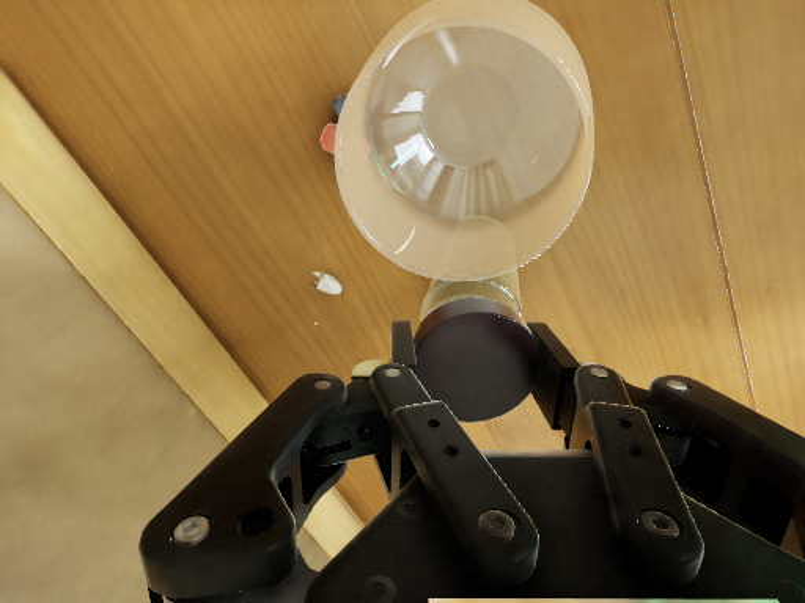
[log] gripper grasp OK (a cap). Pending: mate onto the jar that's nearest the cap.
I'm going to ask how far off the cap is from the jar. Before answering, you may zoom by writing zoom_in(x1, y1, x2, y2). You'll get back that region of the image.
zoom_in(360, 210, 560, 410)
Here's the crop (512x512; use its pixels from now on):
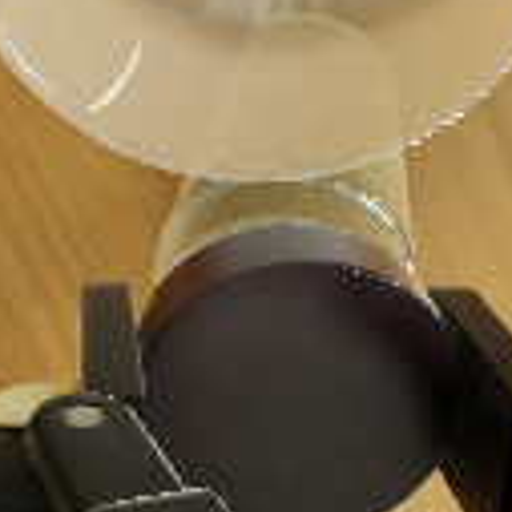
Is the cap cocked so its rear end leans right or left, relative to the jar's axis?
Right
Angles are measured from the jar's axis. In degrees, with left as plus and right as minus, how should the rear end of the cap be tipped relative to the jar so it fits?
+11°
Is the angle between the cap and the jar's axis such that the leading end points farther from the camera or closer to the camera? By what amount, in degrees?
Farther, 5 deg
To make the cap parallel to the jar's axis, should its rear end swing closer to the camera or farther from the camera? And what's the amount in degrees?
Farther, 5 deg
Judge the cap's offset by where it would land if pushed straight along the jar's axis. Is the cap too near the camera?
Yes
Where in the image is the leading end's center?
(281, 365)
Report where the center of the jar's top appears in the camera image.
(280, 325)
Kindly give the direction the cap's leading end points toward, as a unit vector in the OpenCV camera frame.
[-0.03, -0.42, 0.91]
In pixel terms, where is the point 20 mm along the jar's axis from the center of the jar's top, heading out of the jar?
(274, 407)
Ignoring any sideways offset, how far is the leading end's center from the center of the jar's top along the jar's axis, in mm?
13.9 mm
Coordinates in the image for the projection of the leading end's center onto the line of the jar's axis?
(276, 380)
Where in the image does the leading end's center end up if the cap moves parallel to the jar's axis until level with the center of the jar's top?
(285, 311)
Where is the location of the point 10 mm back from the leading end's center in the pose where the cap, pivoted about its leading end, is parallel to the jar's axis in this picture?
(278, 409)
